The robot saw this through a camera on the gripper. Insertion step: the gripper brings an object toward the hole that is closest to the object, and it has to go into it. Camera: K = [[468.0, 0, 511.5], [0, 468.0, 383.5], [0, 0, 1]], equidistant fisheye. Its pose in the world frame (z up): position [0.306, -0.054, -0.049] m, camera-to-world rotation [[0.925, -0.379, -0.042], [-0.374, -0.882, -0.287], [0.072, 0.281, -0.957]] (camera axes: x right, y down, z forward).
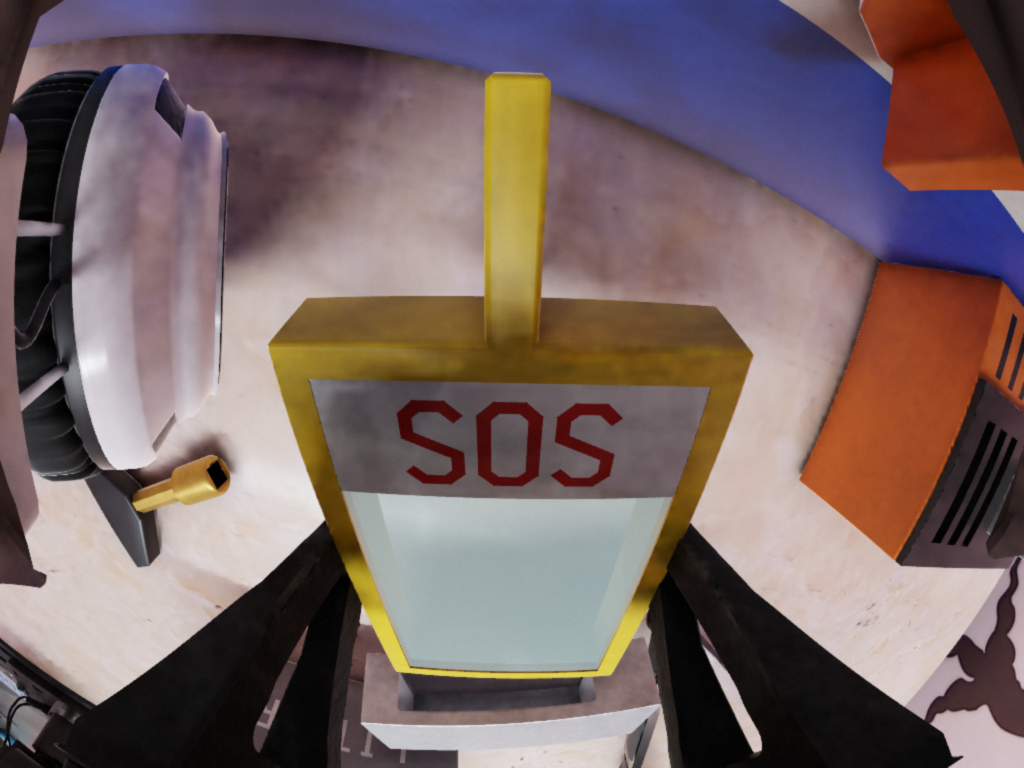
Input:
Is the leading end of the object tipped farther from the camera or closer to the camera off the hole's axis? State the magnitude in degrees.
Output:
1° closer

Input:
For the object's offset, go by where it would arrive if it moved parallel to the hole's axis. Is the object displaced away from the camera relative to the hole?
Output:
Yes

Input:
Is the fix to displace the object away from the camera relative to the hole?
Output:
No

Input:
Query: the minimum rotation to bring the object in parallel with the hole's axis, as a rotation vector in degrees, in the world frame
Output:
[0, 0, 1]

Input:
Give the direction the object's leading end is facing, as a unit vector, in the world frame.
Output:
[-0.36, -0.88, -0.31]

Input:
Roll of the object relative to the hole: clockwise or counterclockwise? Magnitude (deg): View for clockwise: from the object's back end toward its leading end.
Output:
4° clockwise

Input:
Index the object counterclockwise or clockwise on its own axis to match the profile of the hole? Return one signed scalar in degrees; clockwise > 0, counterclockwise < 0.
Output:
-4

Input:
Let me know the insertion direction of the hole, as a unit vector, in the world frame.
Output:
[-0.34, -0.88, -0.32]

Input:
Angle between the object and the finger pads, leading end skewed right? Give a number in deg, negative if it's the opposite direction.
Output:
-1

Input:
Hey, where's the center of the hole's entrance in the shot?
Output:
(495, 688)

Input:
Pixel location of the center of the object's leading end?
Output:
(503, 657)

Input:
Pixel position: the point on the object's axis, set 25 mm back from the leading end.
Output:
(504, 625)

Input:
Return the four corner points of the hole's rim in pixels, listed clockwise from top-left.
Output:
(399, 668), (589, 659), (596, 700), (397, 710)

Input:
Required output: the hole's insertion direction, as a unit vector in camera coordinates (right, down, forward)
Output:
[-0.01, 0.82, 0.58]

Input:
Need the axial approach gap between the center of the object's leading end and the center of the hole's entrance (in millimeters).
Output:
23.3

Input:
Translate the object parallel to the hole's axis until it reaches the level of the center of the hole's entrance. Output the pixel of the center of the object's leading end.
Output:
(504, 678)

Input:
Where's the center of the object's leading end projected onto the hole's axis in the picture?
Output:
(494, 668)

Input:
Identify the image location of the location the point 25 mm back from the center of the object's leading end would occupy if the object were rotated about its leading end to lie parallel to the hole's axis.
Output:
(503, 626)
